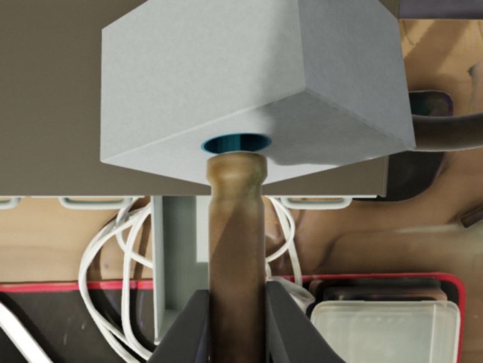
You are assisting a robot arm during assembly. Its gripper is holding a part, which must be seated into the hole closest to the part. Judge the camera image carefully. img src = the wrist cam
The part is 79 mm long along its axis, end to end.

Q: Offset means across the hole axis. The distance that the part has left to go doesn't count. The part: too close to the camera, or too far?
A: Too close
